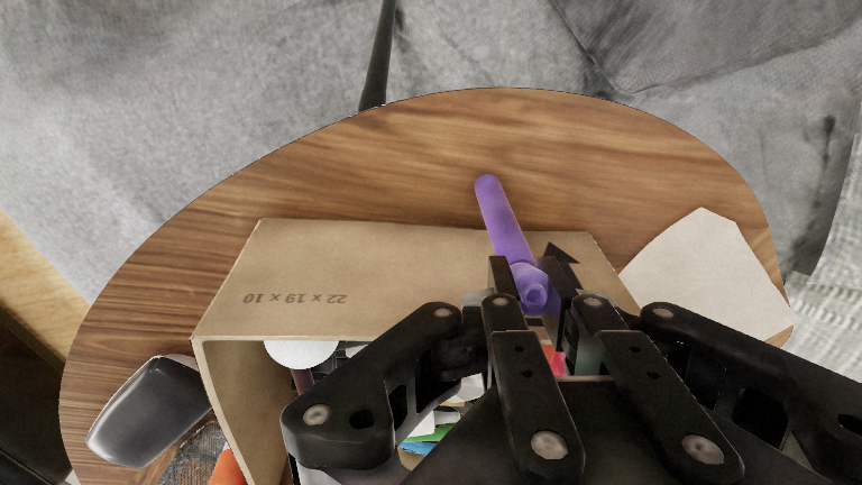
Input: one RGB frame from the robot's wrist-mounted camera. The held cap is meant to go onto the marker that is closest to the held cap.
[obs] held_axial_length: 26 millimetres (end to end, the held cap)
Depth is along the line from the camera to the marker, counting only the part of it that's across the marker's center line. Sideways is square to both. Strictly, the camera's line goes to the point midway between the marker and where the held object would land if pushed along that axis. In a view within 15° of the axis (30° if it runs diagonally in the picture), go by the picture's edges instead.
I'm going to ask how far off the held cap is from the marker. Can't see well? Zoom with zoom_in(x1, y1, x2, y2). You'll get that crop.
zoom_in(410, 170, 600, 360)
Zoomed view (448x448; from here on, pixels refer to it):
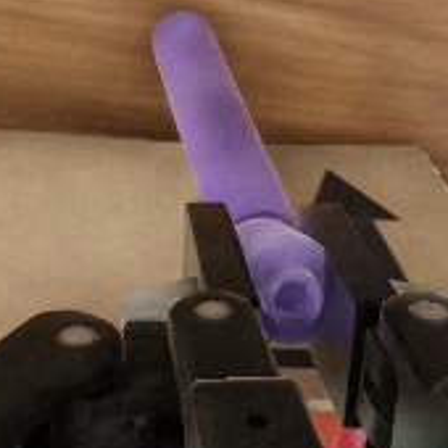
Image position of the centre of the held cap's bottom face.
(260, 259)
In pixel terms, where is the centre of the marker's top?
(260, 242)
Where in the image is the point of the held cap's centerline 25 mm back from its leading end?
(290, 300)
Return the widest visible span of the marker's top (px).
80 px
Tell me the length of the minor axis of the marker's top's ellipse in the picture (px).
59 px
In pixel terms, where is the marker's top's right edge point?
(299, 229)
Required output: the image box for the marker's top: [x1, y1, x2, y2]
[221, 210, 299, 272]
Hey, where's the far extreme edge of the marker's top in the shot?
(270, 270)
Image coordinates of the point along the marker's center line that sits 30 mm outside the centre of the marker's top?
(300, 351)
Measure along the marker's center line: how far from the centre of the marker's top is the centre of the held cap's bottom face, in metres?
0.015 m
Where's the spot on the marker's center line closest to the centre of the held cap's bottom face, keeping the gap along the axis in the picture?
(279, 294)
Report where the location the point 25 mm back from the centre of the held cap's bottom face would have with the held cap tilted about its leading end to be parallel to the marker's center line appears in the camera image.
(295, 361)
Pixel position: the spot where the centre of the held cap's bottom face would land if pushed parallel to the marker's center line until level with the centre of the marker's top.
(242, 209)
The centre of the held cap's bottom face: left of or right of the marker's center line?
Left
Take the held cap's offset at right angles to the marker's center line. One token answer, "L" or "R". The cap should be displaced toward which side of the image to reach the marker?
R
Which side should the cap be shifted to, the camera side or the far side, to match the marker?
The far side, 10 mm.
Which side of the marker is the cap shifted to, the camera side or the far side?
The camera side, 10 mm.
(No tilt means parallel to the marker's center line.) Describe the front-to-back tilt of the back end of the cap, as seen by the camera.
Leaning toward the camera
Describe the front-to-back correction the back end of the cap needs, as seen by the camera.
Leaning away from the camera
